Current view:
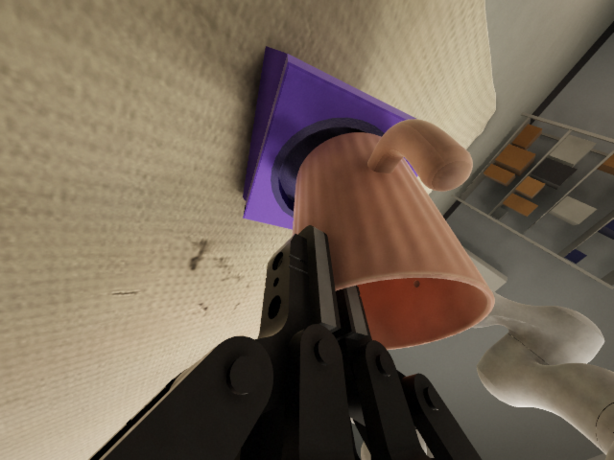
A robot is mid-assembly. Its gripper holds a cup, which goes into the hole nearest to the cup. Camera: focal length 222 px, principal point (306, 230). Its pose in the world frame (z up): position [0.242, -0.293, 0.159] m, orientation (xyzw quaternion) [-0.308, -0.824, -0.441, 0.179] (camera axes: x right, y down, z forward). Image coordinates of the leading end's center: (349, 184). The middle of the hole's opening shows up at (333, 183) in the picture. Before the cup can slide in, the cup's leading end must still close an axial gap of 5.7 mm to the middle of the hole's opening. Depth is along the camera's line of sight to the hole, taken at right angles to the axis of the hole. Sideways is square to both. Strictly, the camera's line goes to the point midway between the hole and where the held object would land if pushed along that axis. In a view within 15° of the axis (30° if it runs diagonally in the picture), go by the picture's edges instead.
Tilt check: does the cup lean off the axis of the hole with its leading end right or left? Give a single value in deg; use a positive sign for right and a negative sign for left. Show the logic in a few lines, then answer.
Leading end at (349, 184)
50 mm back along its center line: (362, 238)
If it were straight, that would be at (367, 237)
The difference has a component of 5.4 px left
At about 1.86 px/mm, that's 5.4 / 1.86 = 2.9 mm
Its rear end leans asin(2.9 / 50) = 3° that way, so its leading end points right
So: 3

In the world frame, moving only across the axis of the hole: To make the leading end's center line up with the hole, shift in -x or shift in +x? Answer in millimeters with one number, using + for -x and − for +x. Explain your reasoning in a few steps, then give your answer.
Move right ≈ -10.3 mm, along [-0.88, 0.04, 0.47]
Move away from the camera ≈ -0.5 mm, along [0.14, 0.97, 0.20]
x: -10.3 × -0.88 + -0.5 × 0.14 = 9.0 mm
So: -9.0

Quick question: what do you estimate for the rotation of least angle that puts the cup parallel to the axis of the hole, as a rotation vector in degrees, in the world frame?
[-1, -3, 0]

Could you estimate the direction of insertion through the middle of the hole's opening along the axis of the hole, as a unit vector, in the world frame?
[-0.44, 0.24, -0.86]

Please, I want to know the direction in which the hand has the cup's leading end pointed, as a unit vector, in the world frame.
[-0.49, 0.25, -0.83]

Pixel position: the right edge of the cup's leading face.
(404, 167)

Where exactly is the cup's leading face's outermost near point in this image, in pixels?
(335, 135)

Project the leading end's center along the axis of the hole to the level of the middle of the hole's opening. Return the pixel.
(347, 179)
